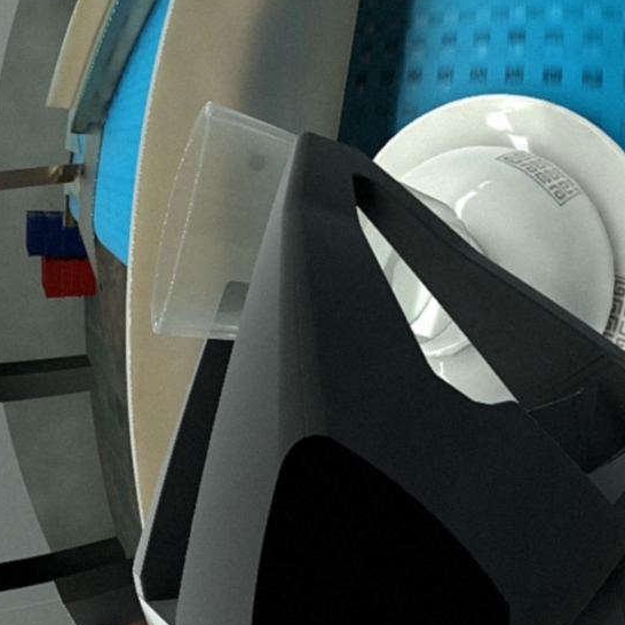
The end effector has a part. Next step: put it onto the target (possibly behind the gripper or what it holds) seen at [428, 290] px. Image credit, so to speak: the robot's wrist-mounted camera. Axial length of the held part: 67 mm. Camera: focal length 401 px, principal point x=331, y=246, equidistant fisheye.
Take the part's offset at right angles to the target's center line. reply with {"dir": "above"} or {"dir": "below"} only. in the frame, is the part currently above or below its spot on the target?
{"dir": "above"}
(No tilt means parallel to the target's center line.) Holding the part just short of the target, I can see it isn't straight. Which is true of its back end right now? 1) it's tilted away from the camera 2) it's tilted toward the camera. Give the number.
1
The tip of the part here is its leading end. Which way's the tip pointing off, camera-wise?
Toward the camera.
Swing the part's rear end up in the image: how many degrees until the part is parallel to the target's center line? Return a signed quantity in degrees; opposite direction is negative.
-16
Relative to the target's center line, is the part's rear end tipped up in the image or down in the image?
Up
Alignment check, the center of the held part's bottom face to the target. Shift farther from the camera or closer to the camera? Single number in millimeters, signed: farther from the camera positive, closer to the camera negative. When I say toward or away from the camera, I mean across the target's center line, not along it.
10
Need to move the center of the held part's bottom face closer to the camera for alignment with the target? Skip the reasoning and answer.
No
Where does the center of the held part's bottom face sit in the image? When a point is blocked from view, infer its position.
x=420, y=273
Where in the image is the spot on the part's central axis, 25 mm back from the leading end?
x=345, y=255
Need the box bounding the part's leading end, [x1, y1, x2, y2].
[378, 204, 475, 344]
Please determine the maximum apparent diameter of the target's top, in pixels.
138
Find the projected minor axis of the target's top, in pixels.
118
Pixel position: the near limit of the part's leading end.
x=475, y=256
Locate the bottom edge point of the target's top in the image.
x=437, y=359
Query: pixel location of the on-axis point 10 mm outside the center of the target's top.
x=412, y=294
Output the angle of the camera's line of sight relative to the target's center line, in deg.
30
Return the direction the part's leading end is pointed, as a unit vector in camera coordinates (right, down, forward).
[0.86, 0.21, 0.47]
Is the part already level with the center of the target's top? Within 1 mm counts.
No
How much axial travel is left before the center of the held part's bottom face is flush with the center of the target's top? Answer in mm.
19 mm
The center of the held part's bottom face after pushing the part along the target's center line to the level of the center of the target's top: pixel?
x=450, y=269
